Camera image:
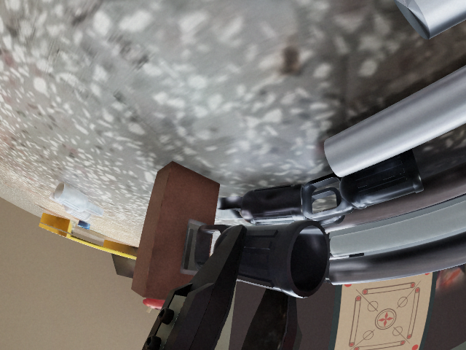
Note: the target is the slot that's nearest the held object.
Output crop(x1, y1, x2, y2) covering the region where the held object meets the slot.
crop(170, 130, 390, 350)
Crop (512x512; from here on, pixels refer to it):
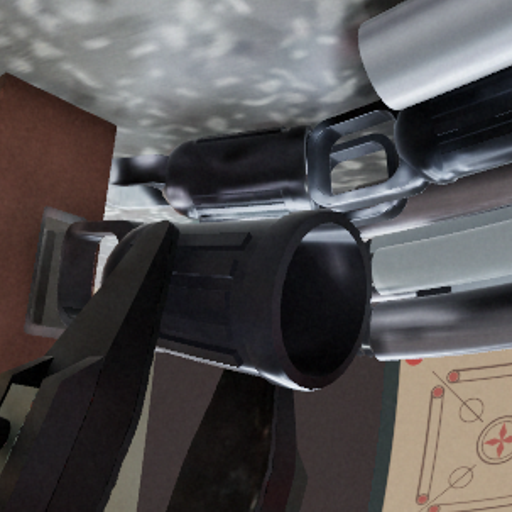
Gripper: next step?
Tilt the held object's tail end 5.6° up in the image and 7.1° away from the camera, pivoting on its leading end. Turn it 7.4° clockwise, as seen from its tail end. Then guide it straight in.
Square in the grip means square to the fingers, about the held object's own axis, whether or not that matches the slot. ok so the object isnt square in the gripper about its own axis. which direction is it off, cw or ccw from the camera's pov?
ccw
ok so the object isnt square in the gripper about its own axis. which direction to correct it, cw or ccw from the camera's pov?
cw
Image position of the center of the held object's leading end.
(73, 273)
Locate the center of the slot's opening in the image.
(57, 274)
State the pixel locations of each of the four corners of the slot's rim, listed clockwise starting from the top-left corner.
(46, 216), (84, 228), (69, 330), (29, 323)
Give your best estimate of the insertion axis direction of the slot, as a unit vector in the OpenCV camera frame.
[-0.68, 0.27, 0.68]
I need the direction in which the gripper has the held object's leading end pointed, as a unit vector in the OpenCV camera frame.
[-0.59, 0.20, 0.78]
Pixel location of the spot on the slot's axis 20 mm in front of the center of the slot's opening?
(99, 273)
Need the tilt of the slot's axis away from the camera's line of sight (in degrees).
32.7°
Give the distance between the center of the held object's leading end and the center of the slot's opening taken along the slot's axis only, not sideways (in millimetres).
7.6 mm
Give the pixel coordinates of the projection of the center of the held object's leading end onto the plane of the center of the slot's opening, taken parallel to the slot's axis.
(58, 273)
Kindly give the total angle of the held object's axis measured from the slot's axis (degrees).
9.0°
